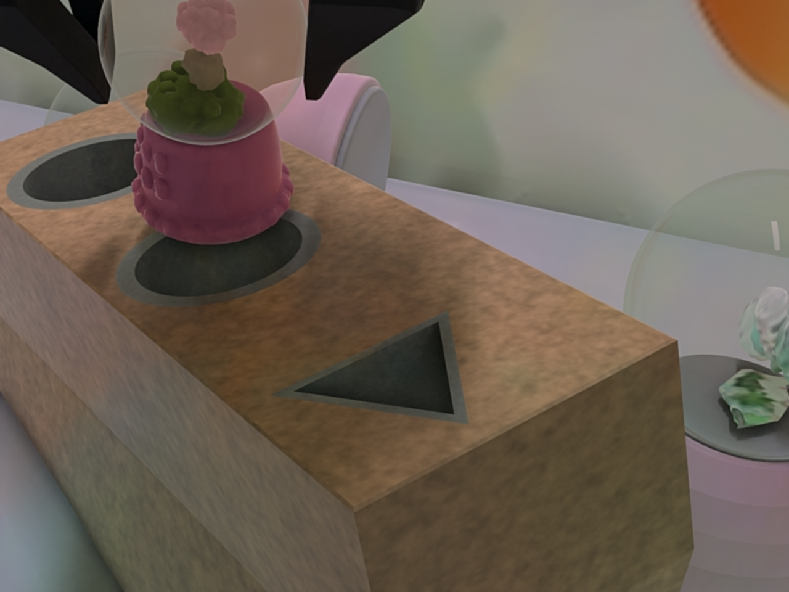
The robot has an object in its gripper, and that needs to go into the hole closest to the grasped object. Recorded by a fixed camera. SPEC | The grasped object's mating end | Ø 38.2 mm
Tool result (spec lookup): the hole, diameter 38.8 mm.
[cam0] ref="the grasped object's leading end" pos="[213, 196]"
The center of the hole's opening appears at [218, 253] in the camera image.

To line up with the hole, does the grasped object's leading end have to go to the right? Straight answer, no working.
no
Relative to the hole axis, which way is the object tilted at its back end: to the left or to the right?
right
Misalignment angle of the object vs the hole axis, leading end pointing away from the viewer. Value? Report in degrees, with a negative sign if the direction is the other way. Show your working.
If it were straight, the object would be seen about 67° from end-on
It's seen about 51° from end-on
Its back end leans 67 - 51 = 16° toward the viewer, so its leading end points away from the viewer
=> +16
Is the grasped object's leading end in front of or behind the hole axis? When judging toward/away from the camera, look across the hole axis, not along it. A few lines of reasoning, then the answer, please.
Leading end at [213, 196], hole at [218, 253]
Gap along the axis ≈ 7.1 mm
Pushed straight in, it lands at [219, 222]
Its miss has a component of 29.4 px away from the viewer
Scale that way ≈ 1.81 px/mm
Offset = 29.4 / 1.81 = 16.2 mm
=> behind
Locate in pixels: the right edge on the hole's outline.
[301, 233]
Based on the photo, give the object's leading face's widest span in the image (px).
159
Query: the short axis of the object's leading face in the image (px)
98
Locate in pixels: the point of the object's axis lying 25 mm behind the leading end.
[208, 108]
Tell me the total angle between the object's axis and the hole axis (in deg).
18
